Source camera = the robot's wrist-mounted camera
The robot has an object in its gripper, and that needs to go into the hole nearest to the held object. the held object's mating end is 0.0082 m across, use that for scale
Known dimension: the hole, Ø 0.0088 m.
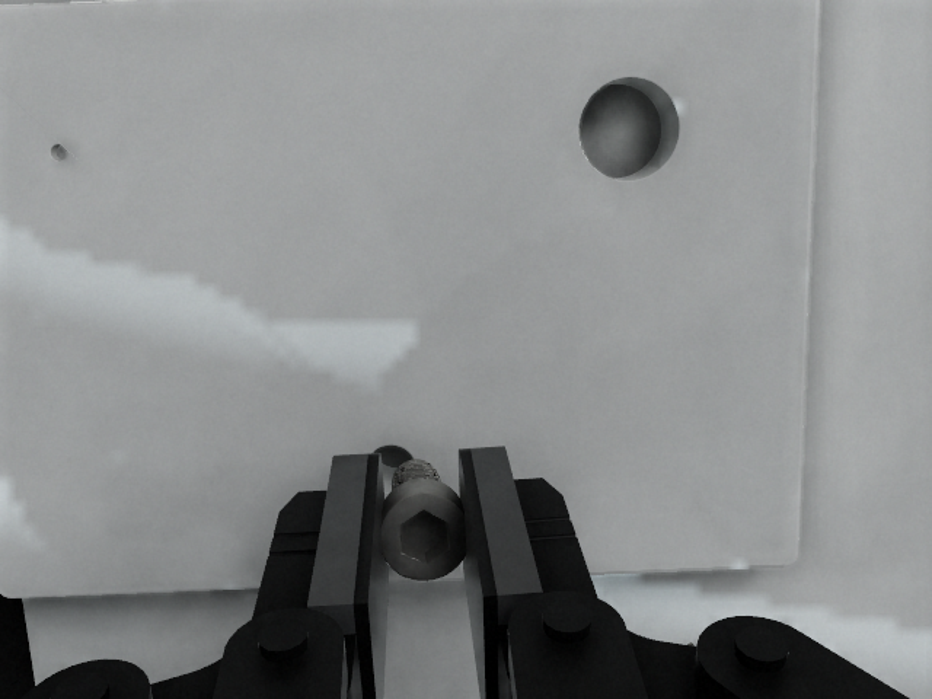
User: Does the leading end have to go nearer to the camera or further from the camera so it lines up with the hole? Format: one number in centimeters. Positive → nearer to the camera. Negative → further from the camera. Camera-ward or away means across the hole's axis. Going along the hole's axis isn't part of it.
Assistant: -0.3
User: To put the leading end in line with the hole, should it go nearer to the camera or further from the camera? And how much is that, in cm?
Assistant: further, 0.3 cm
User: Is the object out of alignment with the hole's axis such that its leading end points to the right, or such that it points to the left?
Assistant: left
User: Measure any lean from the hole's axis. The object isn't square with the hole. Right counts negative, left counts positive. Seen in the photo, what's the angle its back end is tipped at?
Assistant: -4°
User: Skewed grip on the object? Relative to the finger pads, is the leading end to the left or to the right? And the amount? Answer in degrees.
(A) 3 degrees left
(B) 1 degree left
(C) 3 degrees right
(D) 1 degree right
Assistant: A
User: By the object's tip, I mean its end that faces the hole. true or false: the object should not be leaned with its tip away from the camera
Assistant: true
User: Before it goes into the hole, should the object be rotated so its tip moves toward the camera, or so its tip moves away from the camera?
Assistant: It should be rotated so its tip moves toward the camera.
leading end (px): (416, 482)
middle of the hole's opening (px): (390, 469)
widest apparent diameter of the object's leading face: 49 px
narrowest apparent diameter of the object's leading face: 47 px
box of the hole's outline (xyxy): [366, 445, 415, 493]
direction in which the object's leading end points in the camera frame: [-0.10, -0.13, 0.99]
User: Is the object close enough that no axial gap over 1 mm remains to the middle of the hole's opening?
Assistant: no
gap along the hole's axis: 1.2 cm
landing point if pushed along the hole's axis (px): (419, 460)
